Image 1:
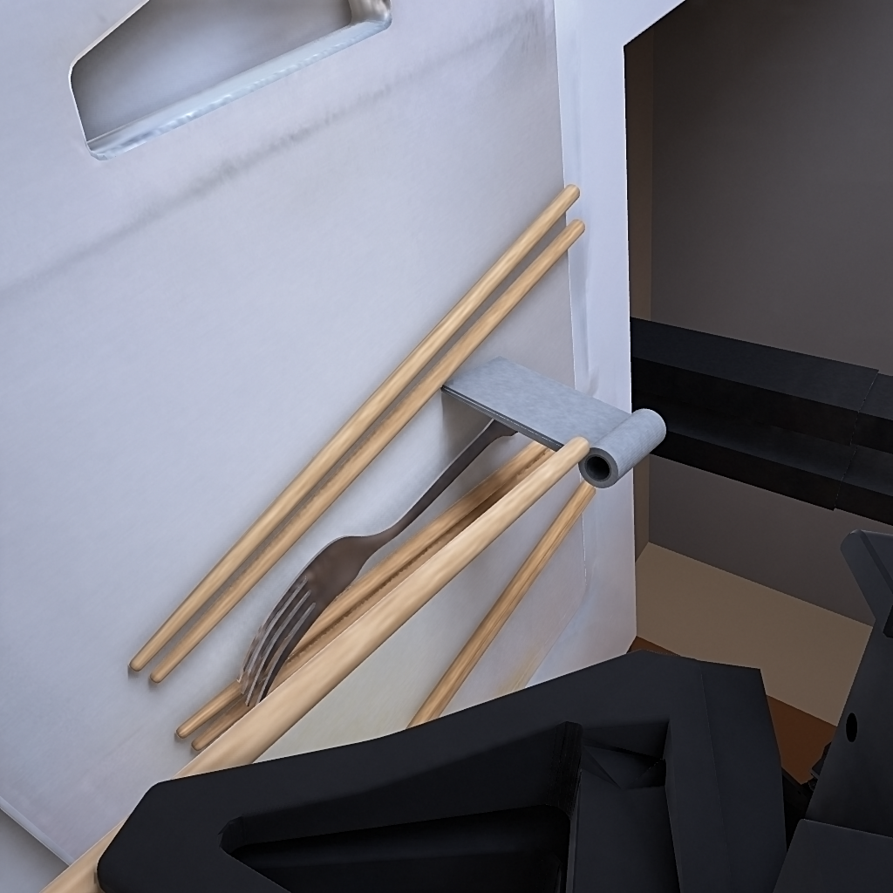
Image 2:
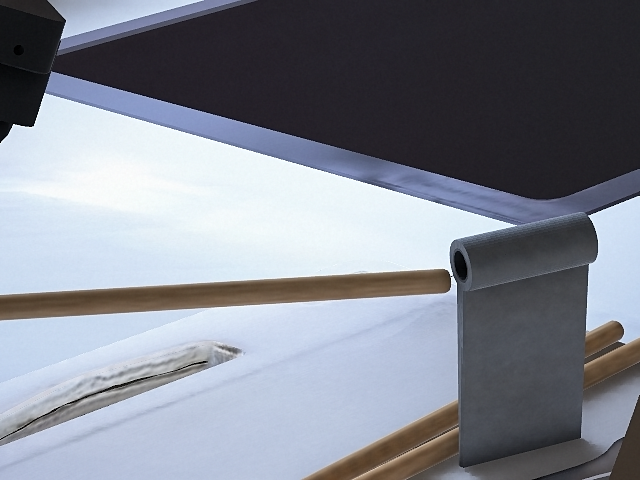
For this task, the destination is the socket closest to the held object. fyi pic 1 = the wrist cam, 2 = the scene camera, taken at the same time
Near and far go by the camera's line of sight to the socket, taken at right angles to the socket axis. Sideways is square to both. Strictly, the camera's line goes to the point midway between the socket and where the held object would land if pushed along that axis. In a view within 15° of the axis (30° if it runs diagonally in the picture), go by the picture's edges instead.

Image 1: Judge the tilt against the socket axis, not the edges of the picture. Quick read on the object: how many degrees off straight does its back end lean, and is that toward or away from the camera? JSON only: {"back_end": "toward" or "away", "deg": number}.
{"back_end": "toward", "deg": 9}

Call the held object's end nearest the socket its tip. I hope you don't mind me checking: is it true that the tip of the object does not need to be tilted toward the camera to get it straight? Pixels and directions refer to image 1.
No

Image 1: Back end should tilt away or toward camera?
away

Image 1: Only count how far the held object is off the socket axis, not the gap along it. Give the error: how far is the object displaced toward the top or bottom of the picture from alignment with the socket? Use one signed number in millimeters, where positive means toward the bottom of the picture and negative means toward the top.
-9.3 mm

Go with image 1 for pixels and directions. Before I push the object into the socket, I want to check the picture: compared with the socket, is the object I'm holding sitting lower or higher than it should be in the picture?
higher

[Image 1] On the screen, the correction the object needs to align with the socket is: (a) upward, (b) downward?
(b) downward
